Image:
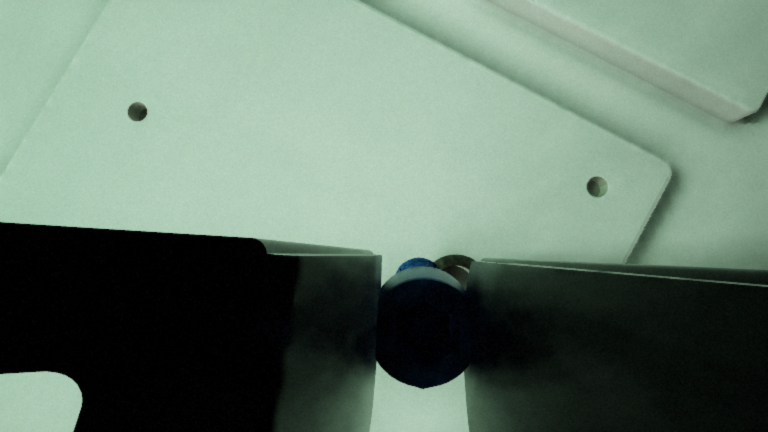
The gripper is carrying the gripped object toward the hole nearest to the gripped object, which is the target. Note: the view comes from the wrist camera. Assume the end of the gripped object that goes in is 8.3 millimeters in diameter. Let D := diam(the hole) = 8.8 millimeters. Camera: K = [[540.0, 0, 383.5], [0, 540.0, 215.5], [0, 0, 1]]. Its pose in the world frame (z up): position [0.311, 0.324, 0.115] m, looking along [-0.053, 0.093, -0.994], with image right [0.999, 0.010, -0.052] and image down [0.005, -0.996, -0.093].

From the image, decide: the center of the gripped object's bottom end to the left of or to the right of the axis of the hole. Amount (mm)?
left, 6.8 mm
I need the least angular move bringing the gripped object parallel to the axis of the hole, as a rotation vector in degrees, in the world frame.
[-10, 0, 0]
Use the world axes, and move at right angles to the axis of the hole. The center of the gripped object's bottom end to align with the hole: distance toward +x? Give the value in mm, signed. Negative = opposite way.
6.8
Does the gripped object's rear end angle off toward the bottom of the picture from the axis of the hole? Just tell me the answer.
yes
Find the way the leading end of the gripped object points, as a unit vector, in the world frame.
[0.00, 0.18, -0.98]
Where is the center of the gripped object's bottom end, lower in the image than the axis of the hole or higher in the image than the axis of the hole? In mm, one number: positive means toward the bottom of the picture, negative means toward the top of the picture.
-1.7
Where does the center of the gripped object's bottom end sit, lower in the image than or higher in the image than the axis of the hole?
higher
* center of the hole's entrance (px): [455, 290]
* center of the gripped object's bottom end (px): [418, 281]
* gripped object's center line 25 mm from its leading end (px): [421, 324]
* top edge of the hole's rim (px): [455, 265]
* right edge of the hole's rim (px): [480, 290]
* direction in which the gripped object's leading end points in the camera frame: [0.05, -0.08, 1.00]
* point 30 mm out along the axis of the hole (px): [474, 300]
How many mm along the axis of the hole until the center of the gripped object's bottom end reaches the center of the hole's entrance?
Can't tell exactly from nearly end-on: roughly 4 to 15 mm. A look from the side would settle it.
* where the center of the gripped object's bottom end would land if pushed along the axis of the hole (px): [418, 280]
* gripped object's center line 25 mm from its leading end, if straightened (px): [421, 287]
